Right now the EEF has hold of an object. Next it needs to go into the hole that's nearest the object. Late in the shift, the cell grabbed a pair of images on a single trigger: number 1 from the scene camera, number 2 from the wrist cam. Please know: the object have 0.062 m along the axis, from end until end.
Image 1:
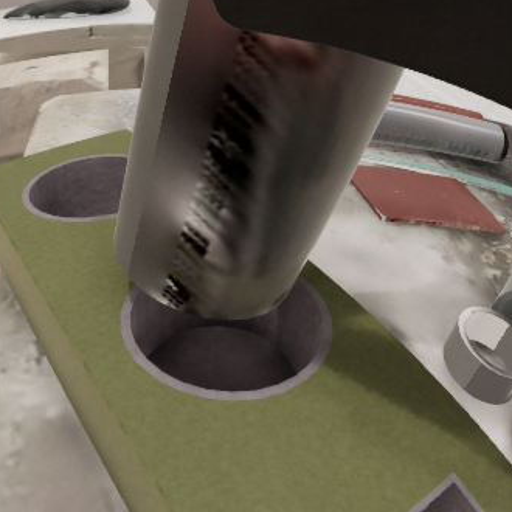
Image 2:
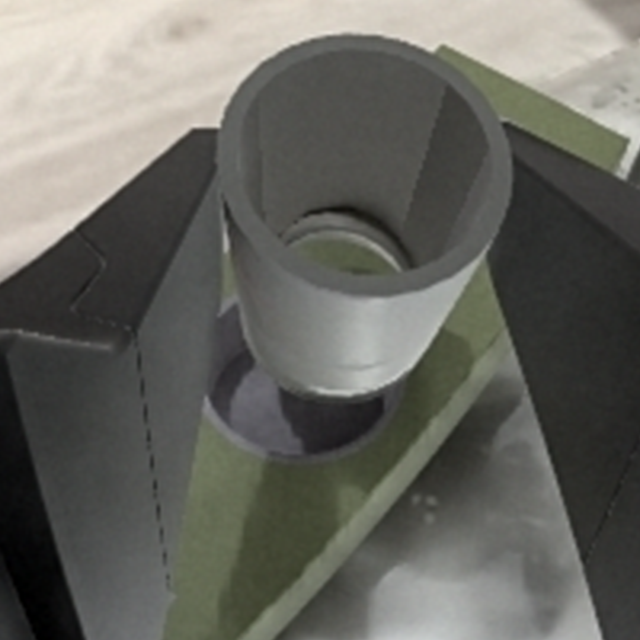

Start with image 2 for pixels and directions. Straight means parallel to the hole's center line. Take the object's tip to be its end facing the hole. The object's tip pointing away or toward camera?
away
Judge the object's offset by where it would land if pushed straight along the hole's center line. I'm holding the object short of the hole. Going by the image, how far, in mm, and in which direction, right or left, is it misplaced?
6 mm, right
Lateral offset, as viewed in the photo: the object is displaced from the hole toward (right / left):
Right
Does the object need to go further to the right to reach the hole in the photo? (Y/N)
N
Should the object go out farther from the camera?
No
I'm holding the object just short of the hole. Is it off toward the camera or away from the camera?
It's off away from the camera.
